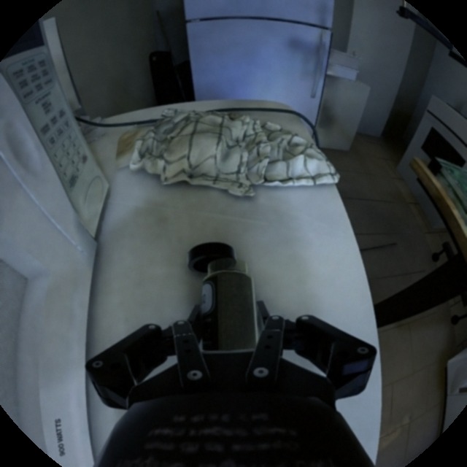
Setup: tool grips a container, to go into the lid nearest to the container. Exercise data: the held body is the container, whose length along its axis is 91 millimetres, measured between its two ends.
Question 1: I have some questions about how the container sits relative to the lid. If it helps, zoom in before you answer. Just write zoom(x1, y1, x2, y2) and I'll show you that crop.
zoom(140, 240, 300, 400)
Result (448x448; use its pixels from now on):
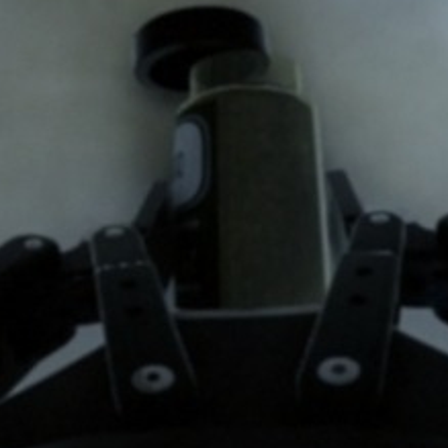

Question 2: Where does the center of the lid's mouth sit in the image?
[202, 71]

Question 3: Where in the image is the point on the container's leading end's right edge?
[299, 71]

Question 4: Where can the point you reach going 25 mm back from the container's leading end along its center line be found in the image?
[247, 148]

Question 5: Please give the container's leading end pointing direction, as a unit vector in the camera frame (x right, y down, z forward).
[-0.04, -0.84, 0.54]

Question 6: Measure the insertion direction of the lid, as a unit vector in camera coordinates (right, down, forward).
[-0.14, -0.83, 0.54]

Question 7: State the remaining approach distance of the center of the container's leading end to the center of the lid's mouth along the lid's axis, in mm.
2 mm

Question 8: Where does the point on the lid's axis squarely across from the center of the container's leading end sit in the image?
[203, 78]

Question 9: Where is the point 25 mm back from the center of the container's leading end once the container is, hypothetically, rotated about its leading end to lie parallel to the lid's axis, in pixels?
[255, 147]

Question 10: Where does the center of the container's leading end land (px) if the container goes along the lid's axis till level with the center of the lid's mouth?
[244, 66]

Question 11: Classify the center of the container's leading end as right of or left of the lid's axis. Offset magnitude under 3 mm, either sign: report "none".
right

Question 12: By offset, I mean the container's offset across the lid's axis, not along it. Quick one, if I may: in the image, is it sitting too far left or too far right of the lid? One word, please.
right

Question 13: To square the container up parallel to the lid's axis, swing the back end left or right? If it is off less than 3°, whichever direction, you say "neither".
right

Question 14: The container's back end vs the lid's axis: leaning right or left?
left
